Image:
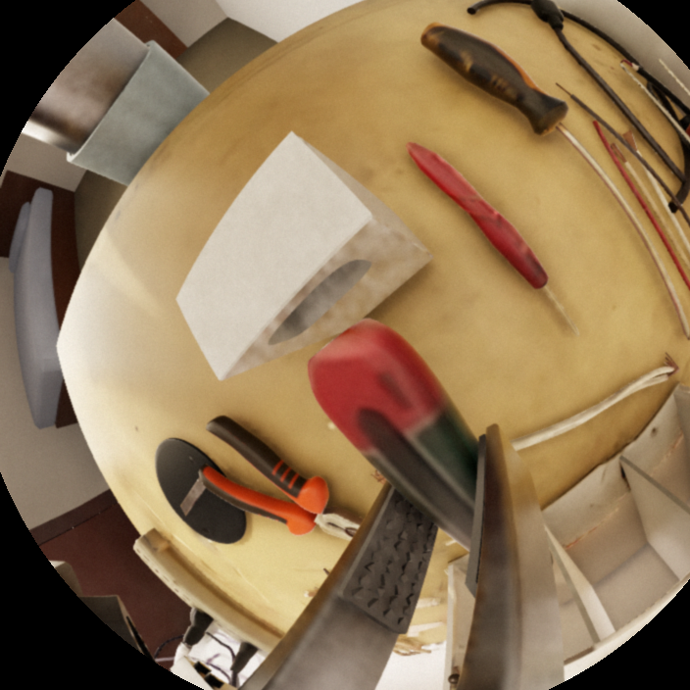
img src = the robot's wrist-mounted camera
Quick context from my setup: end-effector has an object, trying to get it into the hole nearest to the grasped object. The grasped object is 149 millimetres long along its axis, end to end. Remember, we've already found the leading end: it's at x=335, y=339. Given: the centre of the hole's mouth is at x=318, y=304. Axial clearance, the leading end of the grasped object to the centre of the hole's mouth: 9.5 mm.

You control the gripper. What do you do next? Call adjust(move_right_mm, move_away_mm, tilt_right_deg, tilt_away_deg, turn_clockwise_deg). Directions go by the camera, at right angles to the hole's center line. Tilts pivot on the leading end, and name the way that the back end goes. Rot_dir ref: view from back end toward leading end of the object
adjust(1.8, -3.2, 0, -5, 0)
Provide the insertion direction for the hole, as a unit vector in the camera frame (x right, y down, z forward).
[-0.61, -0.79, 0.09]
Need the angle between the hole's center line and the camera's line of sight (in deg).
75
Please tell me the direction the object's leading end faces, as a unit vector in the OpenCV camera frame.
[-0.61, -0.79, 0.00]
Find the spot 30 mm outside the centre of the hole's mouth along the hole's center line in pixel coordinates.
x=389, y=396
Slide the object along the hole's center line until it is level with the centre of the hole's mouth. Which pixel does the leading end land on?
x=315, y=311
